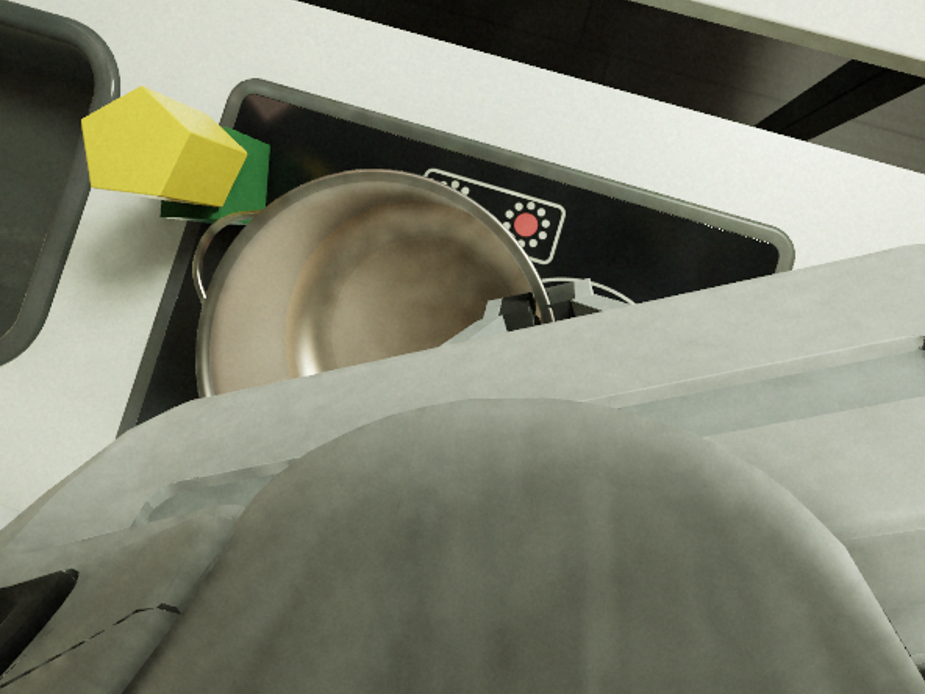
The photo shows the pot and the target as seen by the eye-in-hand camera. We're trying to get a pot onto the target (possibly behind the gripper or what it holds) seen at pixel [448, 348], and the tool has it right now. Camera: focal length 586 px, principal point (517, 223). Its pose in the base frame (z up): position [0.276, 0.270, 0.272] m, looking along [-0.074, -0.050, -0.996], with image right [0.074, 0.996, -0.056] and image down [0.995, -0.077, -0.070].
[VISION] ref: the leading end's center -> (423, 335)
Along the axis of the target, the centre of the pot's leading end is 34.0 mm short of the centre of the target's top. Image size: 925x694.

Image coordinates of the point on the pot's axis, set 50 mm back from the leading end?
(371, 360)
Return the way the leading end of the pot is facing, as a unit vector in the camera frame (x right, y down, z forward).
[0.17, 0.03, 0.99]
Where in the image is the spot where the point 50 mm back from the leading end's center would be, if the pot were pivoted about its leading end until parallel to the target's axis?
(388, 354)
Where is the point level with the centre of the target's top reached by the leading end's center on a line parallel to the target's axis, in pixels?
(439, 326)
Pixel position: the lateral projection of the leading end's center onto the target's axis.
(433, 360)
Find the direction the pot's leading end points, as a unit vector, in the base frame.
[-0.03, 0.12, -0.99]
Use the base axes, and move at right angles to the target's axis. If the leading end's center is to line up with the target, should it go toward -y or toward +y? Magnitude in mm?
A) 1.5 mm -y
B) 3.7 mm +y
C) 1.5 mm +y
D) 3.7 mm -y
B
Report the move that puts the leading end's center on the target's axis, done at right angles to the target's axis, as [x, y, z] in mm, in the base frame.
[10.5, 3.7, 0.0]
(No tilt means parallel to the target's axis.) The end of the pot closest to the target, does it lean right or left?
It leans right.
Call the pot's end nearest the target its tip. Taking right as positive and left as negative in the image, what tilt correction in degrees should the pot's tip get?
-7°
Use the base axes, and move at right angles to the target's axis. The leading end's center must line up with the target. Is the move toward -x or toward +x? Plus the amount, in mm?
+x, 10.5 mm
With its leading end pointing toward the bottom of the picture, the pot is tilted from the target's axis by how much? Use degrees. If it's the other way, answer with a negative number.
-2
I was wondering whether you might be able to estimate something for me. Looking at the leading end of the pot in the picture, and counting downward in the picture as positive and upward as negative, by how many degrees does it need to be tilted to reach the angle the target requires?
+2°
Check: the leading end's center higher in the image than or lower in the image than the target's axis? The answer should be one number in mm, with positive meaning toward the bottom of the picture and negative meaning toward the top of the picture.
-10.2
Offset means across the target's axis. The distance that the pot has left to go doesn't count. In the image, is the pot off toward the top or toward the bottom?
Top
